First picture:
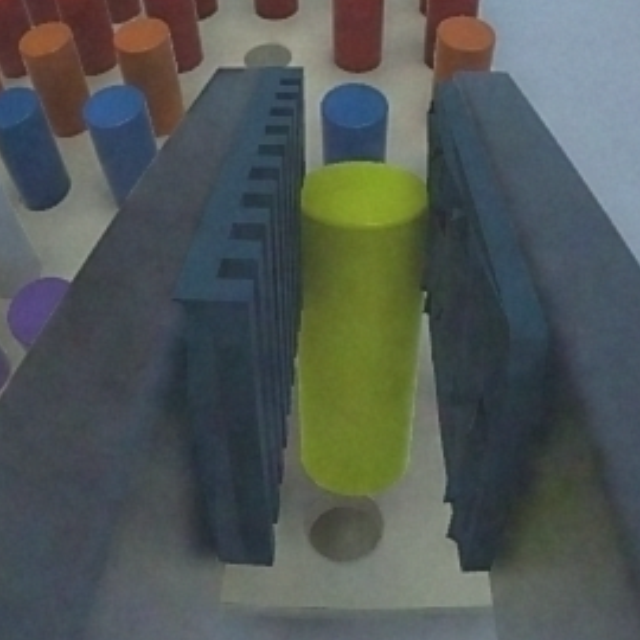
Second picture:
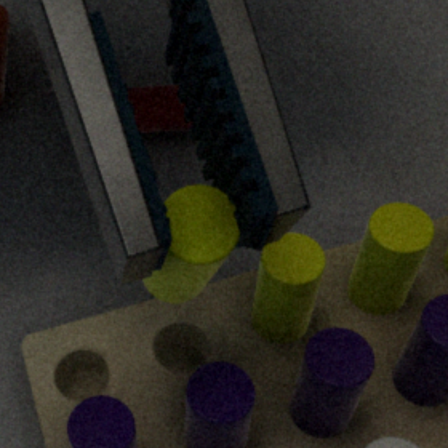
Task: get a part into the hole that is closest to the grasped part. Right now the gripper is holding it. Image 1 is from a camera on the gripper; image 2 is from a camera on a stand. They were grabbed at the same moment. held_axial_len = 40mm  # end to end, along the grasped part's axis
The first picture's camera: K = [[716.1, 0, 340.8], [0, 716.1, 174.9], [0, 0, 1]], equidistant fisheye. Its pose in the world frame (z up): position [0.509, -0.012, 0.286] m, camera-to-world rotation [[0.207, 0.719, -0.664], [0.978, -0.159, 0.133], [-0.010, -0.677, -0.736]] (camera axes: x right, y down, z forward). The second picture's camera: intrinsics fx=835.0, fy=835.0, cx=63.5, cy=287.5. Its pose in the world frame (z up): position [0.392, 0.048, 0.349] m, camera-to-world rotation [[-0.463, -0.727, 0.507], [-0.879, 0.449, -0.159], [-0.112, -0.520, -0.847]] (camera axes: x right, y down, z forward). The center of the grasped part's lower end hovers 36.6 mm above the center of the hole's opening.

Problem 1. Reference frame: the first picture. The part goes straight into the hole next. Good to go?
No. Tilt the part's top 21.5 deg toward the bottom of the picture, pivoting on its bottom. Move the part 1.8 mm to the left. Then push it straight in.
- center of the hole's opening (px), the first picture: (343, 524)
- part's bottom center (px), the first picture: (355, 457)
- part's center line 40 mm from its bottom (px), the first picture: (362, 191)
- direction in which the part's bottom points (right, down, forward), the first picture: [-0.01, 0.90, 0.44]
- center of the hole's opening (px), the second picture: (180, 346)
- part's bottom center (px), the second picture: (174, 271)
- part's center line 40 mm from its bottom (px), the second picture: (199, 224)
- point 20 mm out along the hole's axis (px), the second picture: (181, 307)
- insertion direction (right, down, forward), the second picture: [0.11, 0.52, 0.85]
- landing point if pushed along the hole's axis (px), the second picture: (174, 348)
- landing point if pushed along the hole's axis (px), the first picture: (353, 524)
